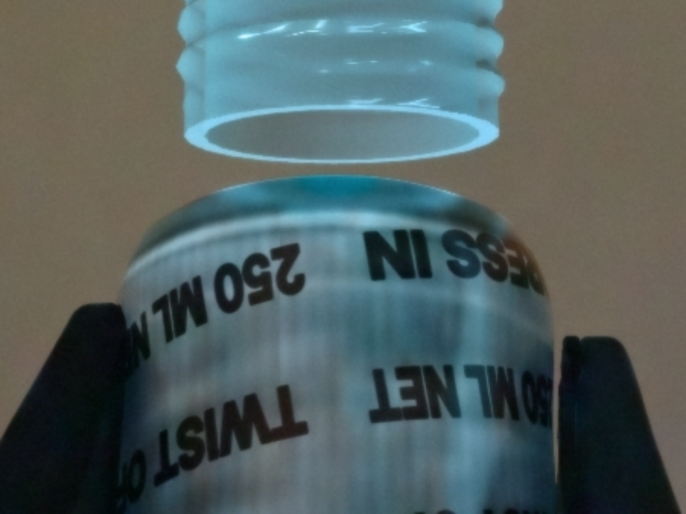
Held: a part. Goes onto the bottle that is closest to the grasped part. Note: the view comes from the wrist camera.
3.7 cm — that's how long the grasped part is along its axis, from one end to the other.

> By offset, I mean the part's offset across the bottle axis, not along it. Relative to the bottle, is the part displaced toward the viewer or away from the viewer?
Away from the viewer

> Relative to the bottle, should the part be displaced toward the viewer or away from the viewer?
Toward the viewer

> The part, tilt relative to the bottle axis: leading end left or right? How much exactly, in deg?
0°

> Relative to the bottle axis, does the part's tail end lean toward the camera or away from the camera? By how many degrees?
toward, 16°

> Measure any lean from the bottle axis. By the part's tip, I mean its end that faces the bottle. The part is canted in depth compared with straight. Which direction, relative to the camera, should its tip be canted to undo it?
Toward the camera

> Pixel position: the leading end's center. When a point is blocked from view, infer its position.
[332, 256]

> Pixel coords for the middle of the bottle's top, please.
[341, 136]

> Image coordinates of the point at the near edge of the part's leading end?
[331, 168]

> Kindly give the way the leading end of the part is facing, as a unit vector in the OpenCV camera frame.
[0.01, -0.83, 0.55]

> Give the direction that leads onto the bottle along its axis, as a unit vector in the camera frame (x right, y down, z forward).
[0.00, -0.95, 0.30]

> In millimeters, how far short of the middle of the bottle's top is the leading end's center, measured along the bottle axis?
8.0 mm

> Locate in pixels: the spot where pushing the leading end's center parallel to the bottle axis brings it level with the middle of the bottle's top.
[331, 154]

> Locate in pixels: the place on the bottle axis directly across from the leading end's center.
[343, 244]
